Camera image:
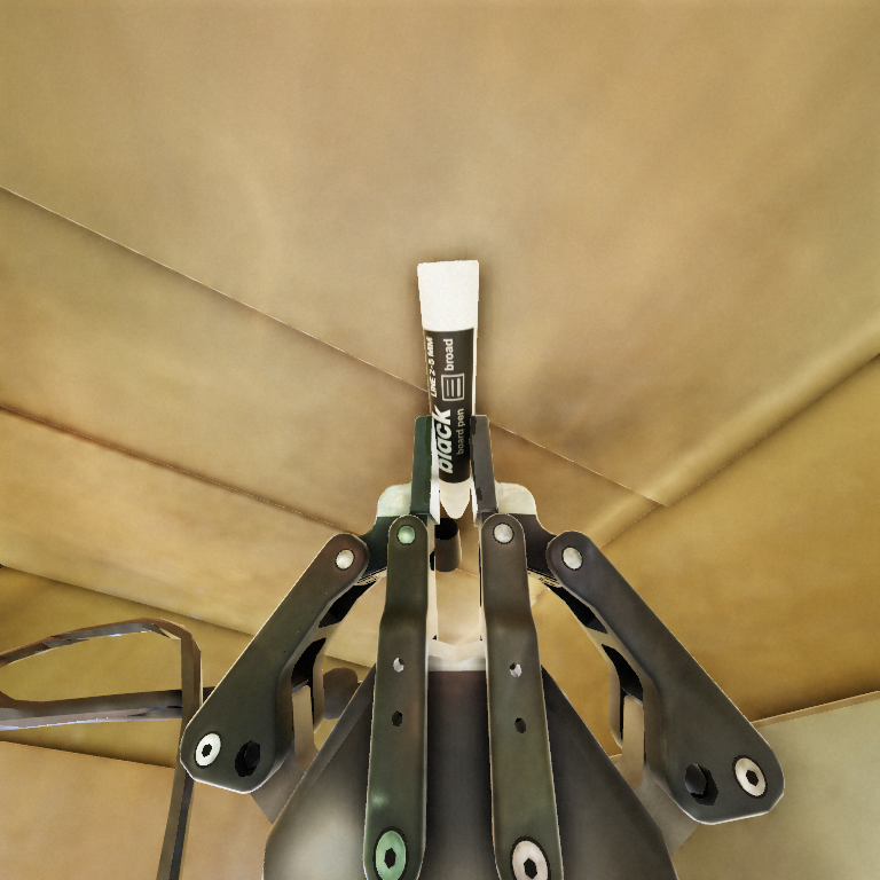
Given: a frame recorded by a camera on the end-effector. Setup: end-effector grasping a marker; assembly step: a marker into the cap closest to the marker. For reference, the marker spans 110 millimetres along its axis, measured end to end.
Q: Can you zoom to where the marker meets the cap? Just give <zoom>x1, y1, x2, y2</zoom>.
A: <zoom>360, 450, 500, 590</zoom>
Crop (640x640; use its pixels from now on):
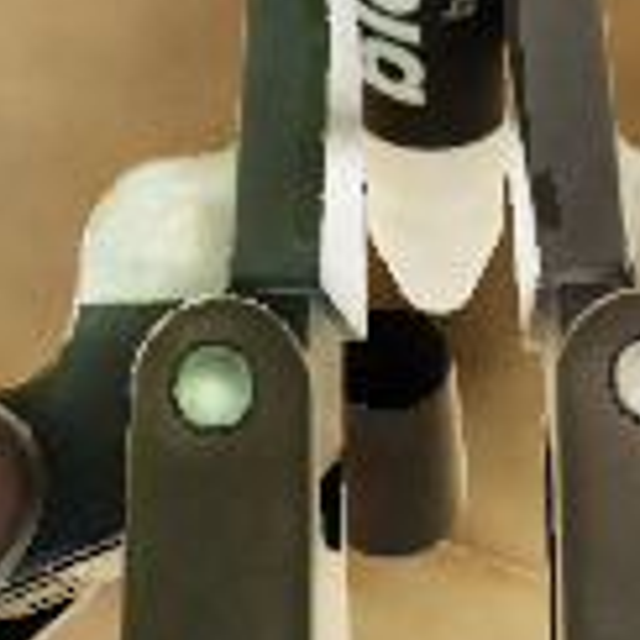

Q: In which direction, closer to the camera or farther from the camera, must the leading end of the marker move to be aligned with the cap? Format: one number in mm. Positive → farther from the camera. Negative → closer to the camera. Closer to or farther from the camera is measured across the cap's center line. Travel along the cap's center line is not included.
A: -3

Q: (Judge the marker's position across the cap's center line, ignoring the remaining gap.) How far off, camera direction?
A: 3 mm too far from the camera.

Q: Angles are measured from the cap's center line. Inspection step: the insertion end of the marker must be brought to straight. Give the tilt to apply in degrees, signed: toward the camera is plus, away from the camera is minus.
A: 4°

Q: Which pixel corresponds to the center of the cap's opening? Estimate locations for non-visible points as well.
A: x=386, y=358

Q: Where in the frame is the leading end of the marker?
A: x=437, y=284

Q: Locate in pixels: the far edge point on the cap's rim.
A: x=386, y=310

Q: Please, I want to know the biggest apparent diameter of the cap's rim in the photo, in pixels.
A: 127 px

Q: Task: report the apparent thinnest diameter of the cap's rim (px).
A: 99 px

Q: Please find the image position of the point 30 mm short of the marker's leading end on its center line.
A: x=431, y=81

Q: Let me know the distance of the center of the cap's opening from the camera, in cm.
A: 15.2 cm

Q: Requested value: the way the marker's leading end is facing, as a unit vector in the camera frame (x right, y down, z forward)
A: [0.05, 0.83, 0.56]

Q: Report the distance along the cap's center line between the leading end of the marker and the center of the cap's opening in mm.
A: 8 mm

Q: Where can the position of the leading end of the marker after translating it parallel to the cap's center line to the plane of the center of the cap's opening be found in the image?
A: x=437, y=334

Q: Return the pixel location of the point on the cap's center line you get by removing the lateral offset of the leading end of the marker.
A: x=384, y=307

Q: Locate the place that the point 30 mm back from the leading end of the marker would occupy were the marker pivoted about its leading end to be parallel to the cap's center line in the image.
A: x=435, y=69
